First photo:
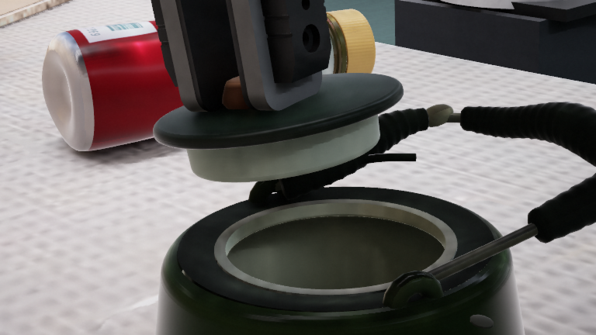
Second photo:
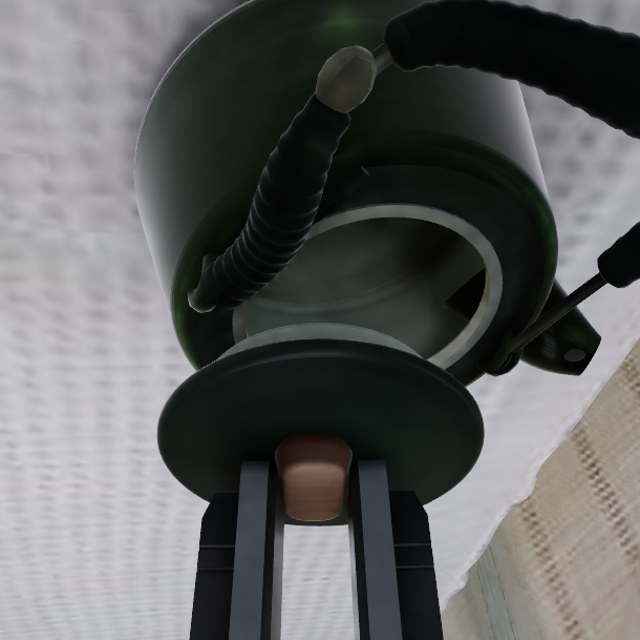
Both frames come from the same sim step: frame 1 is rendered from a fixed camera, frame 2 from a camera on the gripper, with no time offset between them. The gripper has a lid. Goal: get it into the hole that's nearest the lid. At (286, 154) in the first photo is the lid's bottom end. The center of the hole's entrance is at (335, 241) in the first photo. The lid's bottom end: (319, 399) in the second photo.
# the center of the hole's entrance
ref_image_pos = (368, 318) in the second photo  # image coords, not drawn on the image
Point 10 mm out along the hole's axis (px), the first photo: (334, 203)
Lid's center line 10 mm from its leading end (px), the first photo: (279, 115)
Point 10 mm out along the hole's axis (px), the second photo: (377, 352)
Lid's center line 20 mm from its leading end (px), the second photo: (320, 486)
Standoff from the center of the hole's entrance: 20 mm
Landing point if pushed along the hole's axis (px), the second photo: (305, 326)
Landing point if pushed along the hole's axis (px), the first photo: (289, 229)
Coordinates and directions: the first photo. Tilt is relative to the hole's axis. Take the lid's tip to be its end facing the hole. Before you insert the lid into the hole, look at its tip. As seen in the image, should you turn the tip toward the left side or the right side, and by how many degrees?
The left side, 7 degrees
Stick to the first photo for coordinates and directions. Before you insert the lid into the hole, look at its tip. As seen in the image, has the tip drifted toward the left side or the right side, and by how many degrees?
The right side, 7 degrees
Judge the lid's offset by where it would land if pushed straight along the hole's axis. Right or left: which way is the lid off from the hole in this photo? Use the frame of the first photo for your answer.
It's off to the left.
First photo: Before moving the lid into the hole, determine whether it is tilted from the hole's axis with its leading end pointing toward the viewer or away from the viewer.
Toward
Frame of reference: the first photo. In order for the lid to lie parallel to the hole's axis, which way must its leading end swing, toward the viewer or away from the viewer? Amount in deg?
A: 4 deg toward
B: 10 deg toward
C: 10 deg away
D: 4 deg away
D
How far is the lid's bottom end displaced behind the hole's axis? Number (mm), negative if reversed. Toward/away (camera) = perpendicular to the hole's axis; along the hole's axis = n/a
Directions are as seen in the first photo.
9
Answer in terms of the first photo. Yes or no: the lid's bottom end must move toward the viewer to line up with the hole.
Yes
